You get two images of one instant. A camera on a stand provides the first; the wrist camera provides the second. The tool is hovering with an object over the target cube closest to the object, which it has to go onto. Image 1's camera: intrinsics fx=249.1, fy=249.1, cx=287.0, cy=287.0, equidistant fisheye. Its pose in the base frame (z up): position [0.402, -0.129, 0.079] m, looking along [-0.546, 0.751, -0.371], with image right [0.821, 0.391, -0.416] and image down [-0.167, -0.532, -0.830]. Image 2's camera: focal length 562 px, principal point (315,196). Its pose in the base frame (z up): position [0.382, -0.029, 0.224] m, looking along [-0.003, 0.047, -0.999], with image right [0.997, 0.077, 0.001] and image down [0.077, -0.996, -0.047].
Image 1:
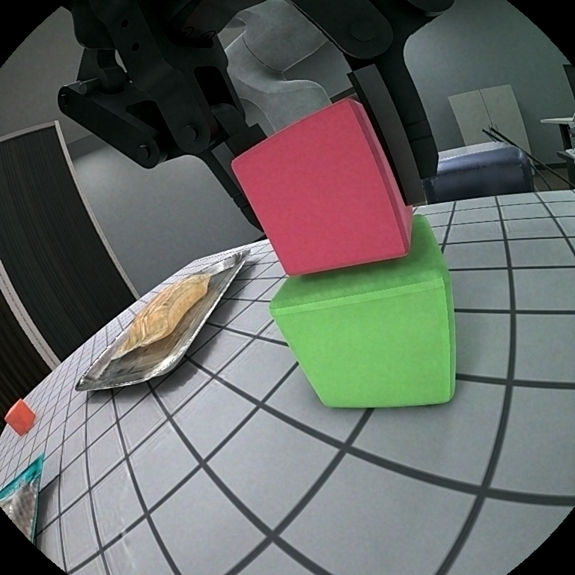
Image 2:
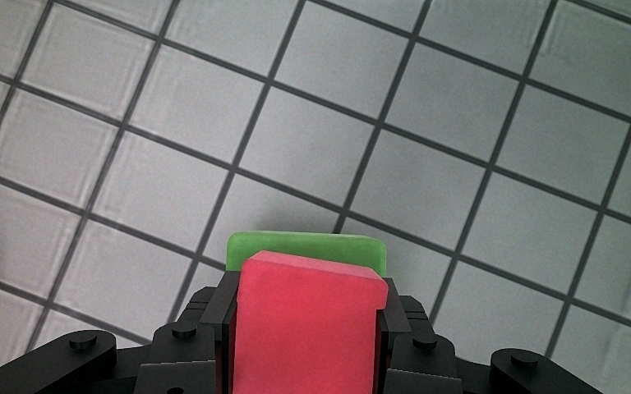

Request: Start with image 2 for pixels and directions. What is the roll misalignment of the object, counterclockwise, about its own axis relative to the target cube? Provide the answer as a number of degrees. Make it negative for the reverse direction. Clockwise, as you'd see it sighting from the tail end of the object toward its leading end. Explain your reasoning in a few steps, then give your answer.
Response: Across its leading end, its midline runs from (248,308) to (364,327)
Matched to the target cube, that would run from (248,315) to (365,321)
So it's rolled about 6° clockwise
Answer: -6

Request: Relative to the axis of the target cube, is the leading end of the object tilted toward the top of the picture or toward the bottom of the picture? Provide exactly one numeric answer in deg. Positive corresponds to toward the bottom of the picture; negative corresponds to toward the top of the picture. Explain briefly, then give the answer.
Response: Leading end at (306,318)
30 mm back along its center line: (304,340)
If it were straight, that would be at (305,338)
The difference has a component of 1.5 px toward the bottom of the picture
At about 4.11 px/mm, that's 1.5 / 4.11 = 0.4 mm
Its tail end leans asin(0.4 / 30) = 1° that way, so its leading end points toward the top of the picture
Answer: -1

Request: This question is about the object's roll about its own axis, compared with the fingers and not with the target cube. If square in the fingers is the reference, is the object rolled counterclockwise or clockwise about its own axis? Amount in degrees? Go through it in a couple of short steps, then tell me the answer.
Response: Across its leading end, its midline runs from (248,308) to (364,327)
Square in the fingers, that would run from (248,315) to (365,320)
So it's rolled about 7° clockwise
Answer: 7° clockwise

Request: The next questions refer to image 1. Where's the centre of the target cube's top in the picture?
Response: (357,249)

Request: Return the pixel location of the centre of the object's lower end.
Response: (357,240)

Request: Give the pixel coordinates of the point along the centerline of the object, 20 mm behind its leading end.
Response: (333,179)

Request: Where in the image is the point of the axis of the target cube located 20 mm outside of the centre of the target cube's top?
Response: (334,189)

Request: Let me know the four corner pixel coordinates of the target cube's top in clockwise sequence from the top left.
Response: (312,241), (422,210), (445,268), (264,304)

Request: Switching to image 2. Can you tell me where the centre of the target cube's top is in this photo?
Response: (303,315)

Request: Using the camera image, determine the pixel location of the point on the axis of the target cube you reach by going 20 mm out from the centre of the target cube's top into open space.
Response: (301,327)

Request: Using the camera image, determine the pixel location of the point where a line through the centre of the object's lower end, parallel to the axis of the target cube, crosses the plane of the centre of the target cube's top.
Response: (307,316)

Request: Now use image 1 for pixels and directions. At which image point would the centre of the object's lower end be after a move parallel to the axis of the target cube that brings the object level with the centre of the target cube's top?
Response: (360,248)

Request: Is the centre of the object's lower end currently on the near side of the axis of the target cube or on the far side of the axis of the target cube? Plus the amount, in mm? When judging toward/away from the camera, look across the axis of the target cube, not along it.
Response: 0.6 mm to the near side
